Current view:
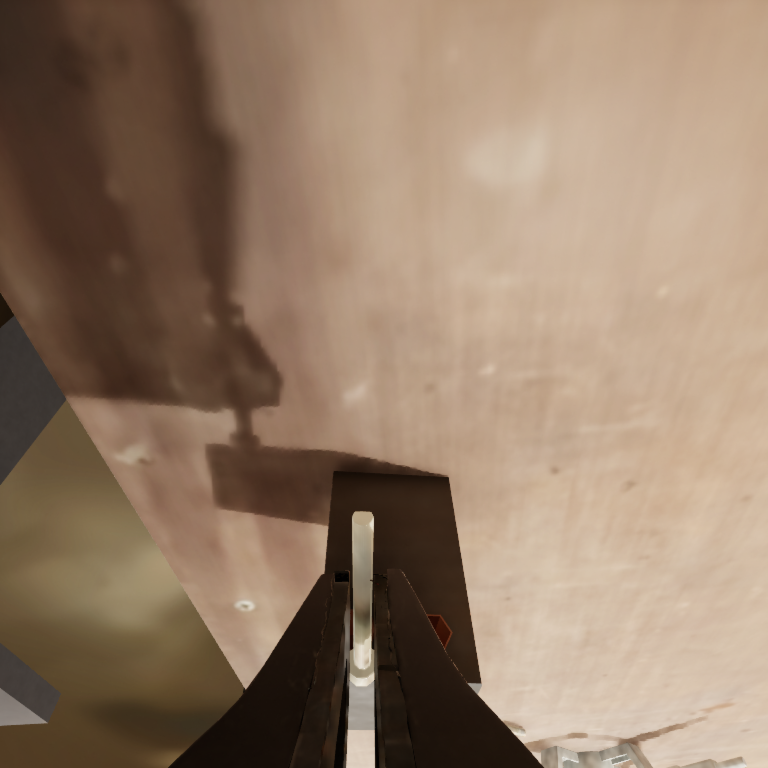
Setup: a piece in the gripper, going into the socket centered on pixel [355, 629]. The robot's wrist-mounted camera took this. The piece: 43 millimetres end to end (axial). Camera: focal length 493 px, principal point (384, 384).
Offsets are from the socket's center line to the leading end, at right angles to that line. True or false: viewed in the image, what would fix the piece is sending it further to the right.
False

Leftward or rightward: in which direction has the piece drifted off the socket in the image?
Rightward

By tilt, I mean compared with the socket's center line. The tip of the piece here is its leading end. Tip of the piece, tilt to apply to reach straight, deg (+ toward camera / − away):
-6°

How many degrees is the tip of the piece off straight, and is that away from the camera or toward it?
6°, toward the camera

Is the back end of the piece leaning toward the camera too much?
No

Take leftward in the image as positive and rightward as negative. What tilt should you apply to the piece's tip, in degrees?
5°

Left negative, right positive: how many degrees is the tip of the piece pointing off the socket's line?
5°

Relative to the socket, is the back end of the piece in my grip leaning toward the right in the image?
No

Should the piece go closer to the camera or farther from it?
Farther
